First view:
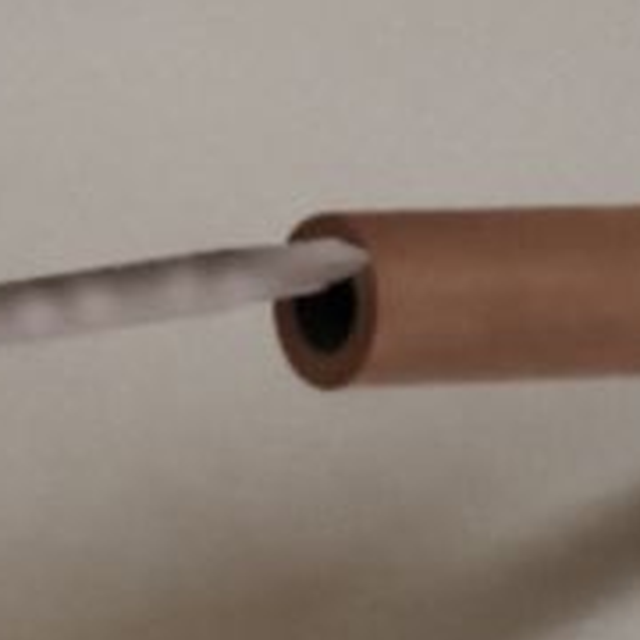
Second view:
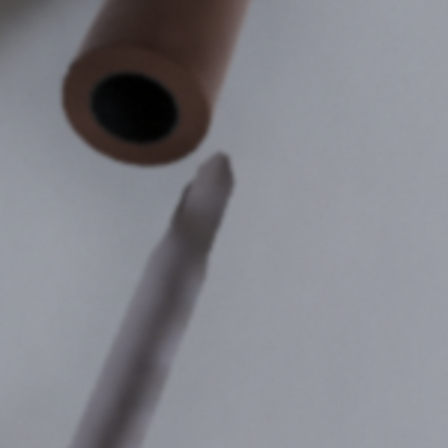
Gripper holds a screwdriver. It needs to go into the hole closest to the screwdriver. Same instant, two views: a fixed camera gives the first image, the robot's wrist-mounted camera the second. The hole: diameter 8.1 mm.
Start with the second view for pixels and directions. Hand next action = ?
Tilt the screwdriver's back end 3° to the right and 5° nearer to the camera, pivoting on its leading end. Shift the screwdriver 9 mm to the left. Then guide it straight in.
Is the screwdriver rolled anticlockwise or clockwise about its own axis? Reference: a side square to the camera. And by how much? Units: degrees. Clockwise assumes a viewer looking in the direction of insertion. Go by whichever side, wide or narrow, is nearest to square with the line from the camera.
8° clockwise
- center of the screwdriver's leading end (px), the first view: (366, 258)
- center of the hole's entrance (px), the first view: (324, 301)
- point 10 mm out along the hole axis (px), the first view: (223, 305)
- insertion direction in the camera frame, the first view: [0.81, -0.03, 0.59]
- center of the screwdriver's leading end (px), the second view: (222, 155)
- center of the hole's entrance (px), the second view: (133, 108)
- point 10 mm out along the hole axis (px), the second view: (105, 177)
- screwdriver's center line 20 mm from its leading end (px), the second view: (155, 321)
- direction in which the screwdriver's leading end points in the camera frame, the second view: [0.42, -0.67, 0.61]
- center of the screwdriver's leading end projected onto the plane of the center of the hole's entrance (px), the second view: (226, 141)
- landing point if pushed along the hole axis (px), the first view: (386, 257)
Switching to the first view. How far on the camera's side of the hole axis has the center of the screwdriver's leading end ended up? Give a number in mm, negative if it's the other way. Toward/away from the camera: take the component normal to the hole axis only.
8
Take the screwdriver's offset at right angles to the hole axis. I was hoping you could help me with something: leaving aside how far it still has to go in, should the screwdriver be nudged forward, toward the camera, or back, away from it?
back
